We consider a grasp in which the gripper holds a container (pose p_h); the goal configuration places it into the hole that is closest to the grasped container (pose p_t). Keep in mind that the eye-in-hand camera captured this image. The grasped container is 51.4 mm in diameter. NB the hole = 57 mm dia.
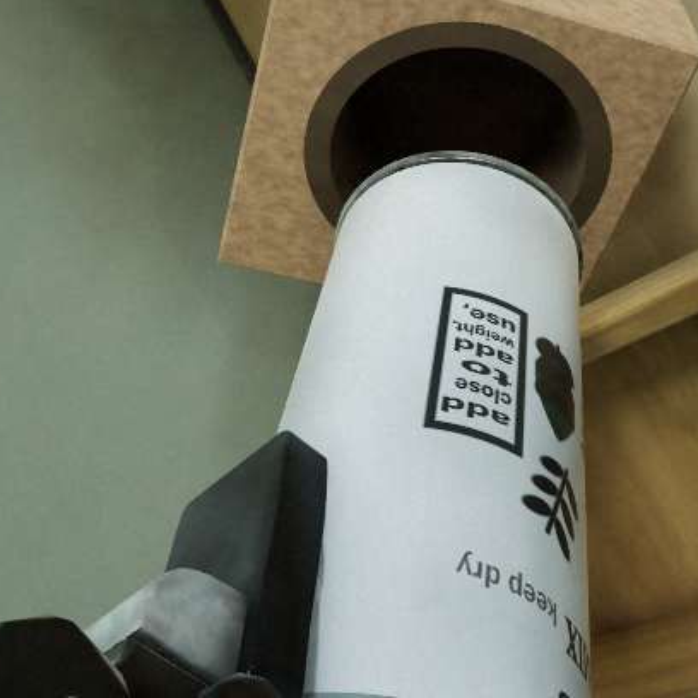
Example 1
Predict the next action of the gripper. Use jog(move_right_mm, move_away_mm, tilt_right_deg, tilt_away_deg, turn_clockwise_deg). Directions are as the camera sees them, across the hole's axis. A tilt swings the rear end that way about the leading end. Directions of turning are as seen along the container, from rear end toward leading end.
jog(0.4, -7.5, 5, 1, 0)
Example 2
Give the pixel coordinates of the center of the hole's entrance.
[457, 162]
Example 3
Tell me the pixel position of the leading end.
[457, 255]
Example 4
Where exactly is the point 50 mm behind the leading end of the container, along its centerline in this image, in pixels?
[432, 441]
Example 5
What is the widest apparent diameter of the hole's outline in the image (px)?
256 px
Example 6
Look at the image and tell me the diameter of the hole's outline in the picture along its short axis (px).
213 px
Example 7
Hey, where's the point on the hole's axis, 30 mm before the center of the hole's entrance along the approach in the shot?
[459, 247]
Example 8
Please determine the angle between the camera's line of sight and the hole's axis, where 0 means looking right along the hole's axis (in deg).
34 degrees
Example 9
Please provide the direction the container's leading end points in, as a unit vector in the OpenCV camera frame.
[0.10, -0.57, 0.82]
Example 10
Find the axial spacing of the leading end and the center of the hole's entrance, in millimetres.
23.5 mm
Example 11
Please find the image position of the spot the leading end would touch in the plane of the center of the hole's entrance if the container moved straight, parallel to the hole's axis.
[456, 190]
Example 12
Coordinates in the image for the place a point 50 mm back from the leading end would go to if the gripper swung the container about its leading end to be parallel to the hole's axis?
[461, 447]
